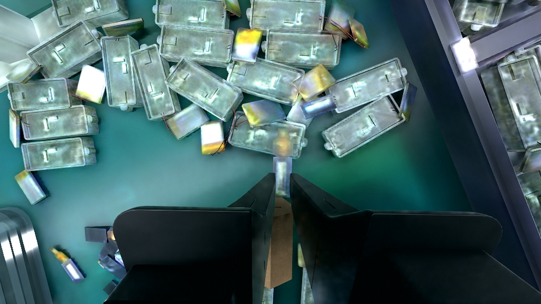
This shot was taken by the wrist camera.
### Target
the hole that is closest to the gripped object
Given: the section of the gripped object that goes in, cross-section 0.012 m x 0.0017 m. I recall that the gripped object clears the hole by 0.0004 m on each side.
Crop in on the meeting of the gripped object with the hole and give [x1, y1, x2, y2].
[230, 120, 340, 230]
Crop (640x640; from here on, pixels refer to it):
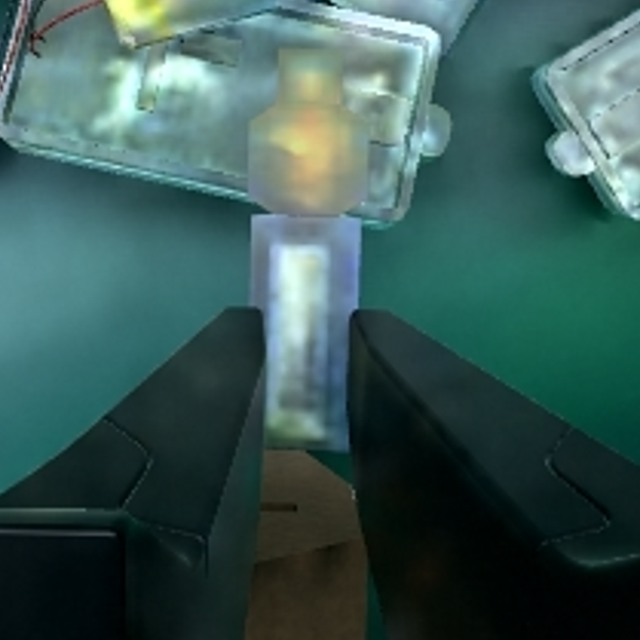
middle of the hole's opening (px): [241, 507]
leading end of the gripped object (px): [300, 448]
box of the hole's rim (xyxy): [185, 501, 296, 512]
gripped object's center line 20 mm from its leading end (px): [304, 267]
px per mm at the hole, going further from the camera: 3.3
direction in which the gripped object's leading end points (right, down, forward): [-0.02, 1.00, 0.02]
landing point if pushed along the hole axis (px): [298, 528]
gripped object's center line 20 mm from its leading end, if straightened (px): [303, 268]
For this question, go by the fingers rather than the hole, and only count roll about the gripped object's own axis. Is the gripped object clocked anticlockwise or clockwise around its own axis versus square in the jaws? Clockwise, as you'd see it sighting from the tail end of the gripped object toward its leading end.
clockwise
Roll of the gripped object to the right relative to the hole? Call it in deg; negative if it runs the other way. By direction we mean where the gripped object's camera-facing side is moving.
-6.1
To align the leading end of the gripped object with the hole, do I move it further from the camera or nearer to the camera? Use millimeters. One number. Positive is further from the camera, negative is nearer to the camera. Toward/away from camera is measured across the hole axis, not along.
6
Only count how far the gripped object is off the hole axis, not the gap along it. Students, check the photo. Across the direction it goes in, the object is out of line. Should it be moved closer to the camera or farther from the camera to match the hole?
Farther
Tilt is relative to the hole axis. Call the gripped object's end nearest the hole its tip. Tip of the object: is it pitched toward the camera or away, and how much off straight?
Toward, 2.4°
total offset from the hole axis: 9 mm
